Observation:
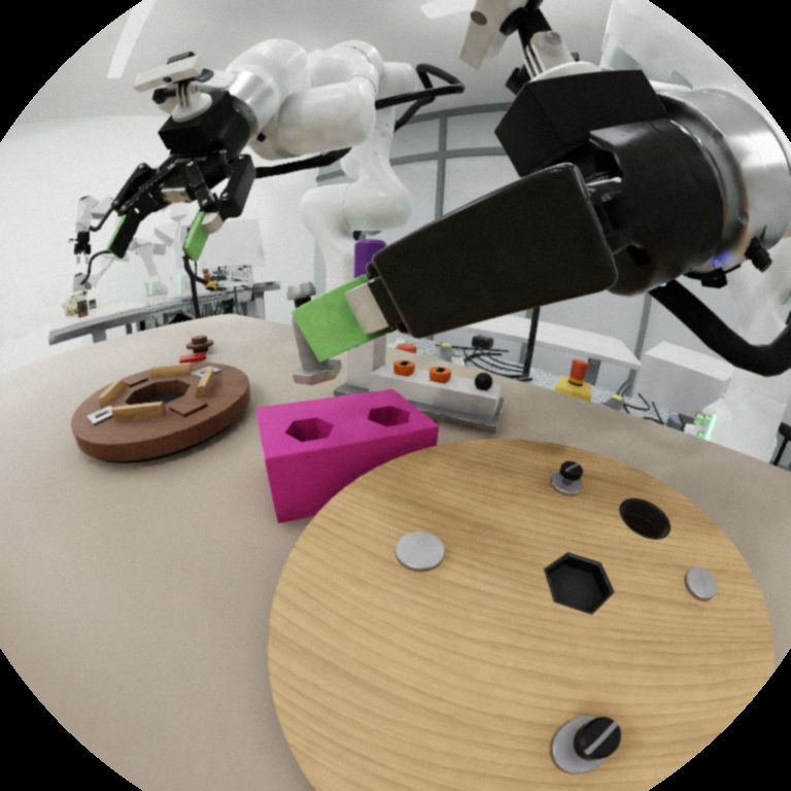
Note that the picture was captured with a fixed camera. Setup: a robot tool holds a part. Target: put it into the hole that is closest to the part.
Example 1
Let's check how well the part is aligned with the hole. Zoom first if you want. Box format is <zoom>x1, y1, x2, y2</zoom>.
<zoom>190, 210, 440, 460</zoom>
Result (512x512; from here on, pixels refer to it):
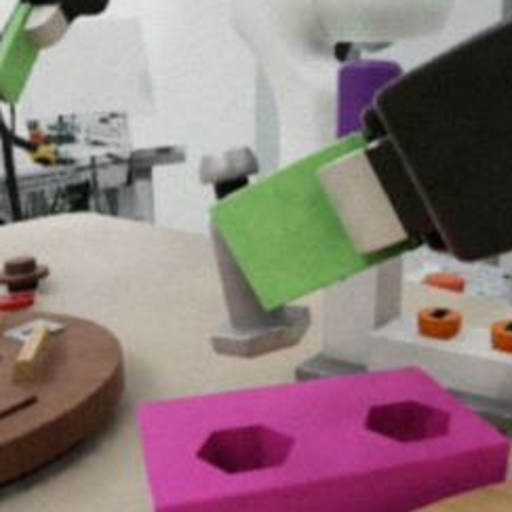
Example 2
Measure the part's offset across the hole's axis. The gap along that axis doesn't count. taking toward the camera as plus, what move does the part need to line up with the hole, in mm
+2.5 mm
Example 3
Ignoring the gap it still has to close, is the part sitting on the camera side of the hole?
No
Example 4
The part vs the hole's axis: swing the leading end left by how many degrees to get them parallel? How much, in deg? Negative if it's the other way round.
11
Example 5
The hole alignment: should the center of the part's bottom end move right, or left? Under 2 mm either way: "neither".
left
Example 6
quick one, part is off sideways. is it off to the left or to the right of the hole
to the right
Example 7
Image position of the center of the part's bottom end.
[264, 341]
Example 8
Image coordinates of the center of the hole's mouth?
[245, 447]
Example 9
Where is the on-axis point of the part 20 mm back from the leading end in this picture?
[244, 248]
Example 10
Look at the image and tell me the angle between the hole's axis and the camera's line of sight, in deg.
61
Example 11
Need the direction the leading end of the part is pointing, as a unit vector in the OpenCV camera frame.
[0.14, 0.91, 0.39]
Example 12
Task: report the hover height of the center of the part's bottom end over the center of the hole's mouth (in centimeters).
2.34
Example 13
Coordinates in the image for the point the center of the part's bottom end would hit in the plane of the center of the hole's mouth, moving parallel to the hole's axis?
[268, 440]
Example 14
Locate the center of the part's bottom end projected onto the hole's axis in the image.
[239, 346]
